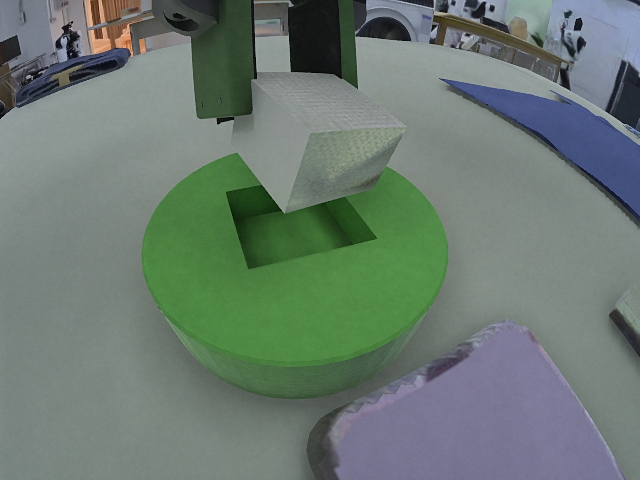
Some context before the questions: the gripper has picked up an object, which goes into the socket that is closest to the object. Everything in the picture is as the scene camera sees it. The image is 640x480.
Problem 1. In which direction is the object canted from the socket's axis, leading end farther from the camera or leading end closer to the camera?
Farther

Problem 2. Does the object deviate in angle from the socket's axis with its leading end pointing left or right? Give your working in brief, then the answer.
Leading end at [302, 164]
20 mm back along its center line: [326, 98]
If it were straight, that would be at [304, 92]
The difference has a component of 21.1 px right
At about 4.35 px/mm, that's 21.1 / 4.35 = 4.9 mm
Its tail end leans asin(4.9 / 20) = 14° that way, so its leading end points left
Answer: Left

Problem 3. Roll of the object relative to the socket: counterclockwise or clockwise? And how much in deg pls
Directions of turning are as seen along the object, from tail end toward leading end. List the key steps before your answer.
Across its leading end, its midline runs from [252, 174] to [343, 157]
Matched to the socket, that would run from [247, 164] to [350, 166]
So it's rolled about 16° counterclockwise
Answer: 16° counterclockwise

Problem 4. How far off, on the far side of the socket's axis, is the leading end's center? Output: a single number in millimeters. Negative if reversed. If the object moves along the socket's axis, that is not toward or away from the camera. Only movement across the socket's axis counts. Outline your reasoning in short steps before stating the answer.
Leading end at [302, 164], socket at [294, 212]
Gap along the axis ≈ 13.3 mm
Pushed straight in, it lands at [302, 204]
Its miss has a component of 8.6 px farther from the camera
Scale that way ≈ 2.16 px/mm
Offset = 8.6 / 2.16 = 4.0 mm
Answer: 4.0

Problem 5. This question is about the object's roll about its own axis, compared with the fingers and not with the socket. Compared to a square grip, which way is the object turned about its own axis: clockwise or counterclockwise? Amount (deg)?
3° clockwise

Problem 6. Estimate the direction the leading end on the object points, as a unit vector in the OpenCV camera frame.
[-0.30, 0.61, 0.74]
